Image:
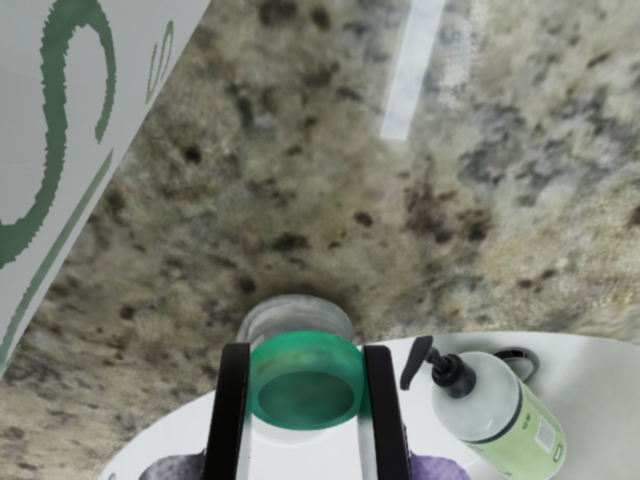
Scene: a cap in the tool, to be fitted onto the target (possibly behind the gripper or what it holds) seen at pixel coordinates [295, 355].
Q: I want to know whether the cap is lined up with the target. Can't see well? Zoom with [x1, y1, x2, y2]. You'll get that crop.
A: [180, 230, 420, 470]
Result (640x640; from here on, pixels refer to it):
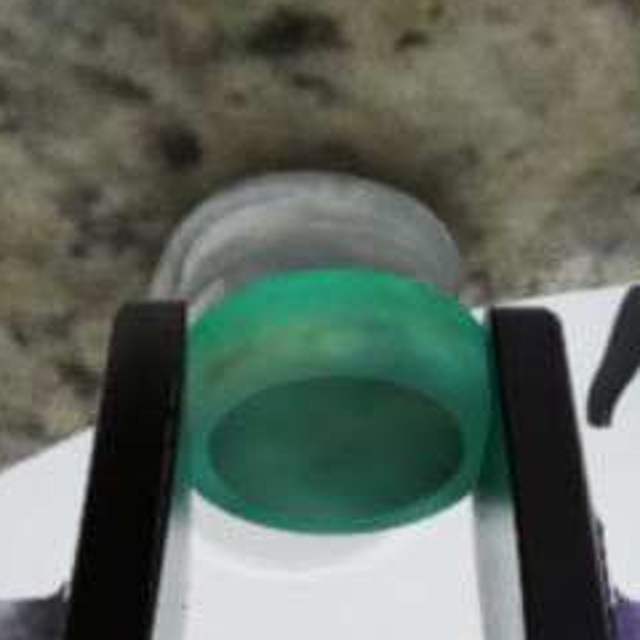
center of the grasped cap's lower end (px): (336, 369)
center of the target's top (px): (309, 335)
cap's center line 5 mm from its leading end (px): (336, 414)
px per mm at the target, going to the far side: 6.1
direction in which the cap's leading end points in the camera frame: [-0.03, -0.64, 0.77]
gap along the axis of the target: 5.5 mm
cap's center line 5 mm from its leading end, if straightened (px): (336, 414)
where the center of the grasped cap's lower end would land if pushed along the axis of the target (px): (336, 323)
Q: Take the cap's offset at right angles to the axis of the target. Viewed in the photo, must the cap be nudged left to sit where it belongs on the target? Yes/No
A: Yes
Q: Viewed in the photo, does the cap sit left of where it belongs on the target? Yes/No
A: No
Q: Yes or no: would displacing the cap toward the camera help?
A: No
